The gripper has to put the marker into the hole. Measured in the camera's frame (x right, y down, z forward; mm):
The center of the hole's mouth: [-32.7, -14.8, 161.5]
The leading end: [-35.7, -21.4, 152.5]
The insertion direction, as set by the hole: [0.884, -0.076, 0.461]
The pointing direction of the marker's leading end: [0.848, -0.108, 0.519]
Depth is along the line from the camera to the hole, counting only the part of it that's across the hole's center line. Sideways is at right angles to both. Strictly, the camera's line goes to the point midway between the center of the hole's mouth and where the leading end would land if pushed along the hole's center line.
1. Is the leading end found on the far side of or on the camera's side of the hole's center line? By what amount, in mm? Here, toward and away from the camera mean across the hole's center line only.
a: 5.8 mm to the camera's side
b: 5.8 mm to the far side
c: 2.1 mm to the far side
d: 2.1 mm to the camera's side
a
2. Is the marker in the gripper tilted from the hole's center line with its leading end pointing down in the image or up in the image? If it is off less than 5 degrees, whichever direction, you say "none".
none
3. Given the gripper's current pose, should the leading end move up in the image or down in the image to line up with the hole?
Down
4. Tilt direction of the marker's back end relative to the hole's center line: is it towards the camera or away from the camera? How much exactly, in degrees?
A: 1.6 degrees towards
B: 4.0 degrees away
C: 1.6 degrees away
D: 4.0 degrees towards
D
